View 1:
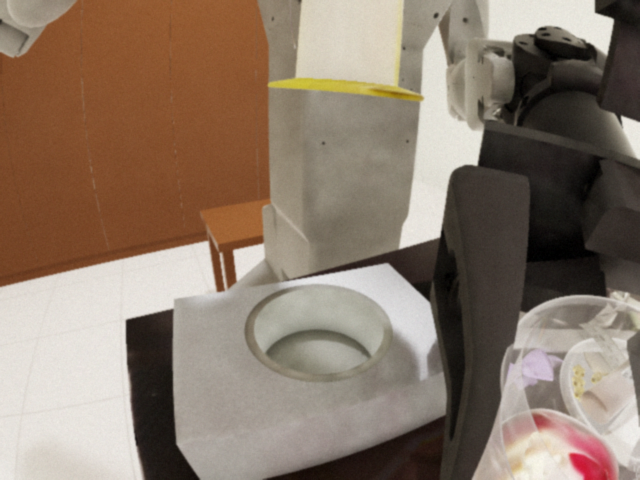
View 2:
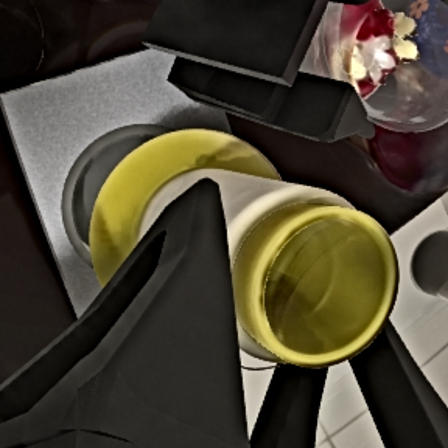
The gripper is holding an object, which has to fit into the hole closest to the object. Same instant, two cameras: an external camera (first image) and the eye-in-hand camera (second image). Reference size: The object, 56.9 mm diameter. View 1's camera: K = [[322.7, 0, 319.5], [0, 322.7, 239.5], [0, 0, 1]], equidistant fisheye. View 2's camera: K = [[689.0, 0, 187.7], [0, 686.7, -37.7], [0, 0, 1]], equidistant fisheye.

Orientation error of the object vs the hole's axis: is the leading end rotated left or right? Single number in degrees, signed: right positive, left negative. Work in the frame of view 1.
-3
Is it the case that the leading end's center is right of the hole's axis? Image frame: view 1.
Yes
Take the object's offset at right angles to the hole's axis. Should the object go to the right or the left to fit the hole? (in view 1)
It should go to the left.
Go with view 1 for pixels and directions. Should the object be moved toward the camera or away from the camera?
toward the camera
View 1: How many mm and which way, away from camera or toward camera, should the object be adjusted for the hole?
11 mm toward the camera.
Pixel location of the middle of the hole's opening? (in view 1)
(318, 324)
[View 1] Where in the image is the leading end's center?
(345, 91)
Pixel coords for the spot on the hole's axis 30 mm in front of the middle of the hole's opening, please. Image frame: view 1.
(320, 268)
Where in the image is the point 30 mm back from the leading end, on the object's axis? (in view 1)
(352, 14)
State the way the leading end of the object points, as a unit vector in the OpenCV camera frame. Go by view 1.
[-0.07, 0.89, 0.46]
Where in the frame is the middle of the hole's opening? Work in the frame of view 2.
(144, 205)
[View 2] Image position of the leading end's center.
(195, 234)
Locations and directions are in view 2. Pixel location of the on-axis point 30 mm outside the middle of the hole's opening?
(164, 218)
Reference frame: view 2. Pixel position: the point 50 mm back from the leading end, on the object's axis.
(281, 267)
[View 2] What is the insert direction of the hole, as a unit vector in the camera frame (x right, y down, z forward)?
[-0.30, 0.18, 0.94]
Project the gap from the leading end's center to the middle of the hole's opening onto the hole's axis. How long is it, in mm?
98 mm
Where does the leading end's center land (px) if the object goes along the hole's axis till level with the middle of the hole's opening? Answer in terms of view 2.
(118, 186)
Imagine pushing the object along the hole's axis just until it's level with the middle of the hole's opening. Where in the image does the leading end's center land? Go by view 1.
(335, 310)
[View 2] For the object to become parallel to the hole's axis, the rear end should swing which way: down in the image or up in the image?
Down
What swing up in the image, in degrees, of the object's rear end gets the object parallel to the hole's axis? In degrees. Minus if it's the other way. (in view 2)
-3
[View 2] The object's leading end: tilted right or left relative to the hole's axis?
Left
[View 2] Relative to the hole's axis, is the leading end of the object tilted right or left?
Left
